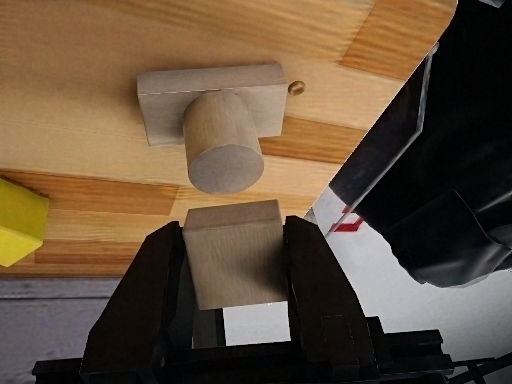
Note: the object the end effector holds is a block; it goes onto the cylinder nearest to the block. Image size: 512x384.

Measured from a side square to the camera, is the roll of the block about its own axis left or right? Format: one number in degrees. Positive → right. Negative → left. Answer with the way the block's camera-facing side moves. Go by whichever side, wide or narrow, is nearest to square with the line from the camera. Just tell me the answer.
-9.1
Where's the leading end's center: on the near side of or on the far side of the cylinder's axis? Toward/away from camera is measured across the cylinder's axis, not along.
far side
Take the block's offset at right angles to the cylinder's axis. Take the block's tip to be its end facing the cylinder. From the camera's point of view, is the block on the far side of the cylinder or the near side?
The far side
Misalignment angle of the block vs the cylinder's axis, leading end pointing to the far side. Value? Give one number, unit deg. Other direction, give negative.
29.3
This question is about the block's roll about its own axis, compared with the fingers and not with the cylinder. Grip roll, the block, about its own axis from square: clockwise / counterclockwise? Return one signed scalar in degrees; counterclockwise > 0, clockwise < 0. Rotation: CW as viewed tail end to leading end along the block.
1.6
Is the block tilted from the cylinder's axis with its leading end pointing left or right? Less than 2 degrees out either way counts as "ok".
right
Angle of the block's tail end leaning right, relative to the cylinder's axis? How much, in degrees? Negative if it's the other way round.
-6.4
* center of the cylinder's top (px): (226, 172)
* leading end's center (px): (238, 243)
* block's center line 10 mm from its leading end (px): (238, 259)
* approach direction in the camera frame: [-0.18, -0.78, 0.60]
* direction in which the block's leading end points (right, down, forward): [-0.02, -0.40, 0.91]
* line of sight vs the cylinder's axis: 49.6 degrees
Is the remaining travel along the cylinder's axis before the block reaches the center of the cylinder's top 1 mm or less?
no
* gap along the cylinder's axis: 30.3 mm
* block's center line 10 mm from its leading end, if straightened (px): (243, 269)
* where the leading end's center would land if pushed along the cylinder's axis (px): (226, 176)
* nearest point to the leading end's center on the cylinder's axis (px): (239, 239)
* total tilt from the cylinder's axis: 29.9 degrees
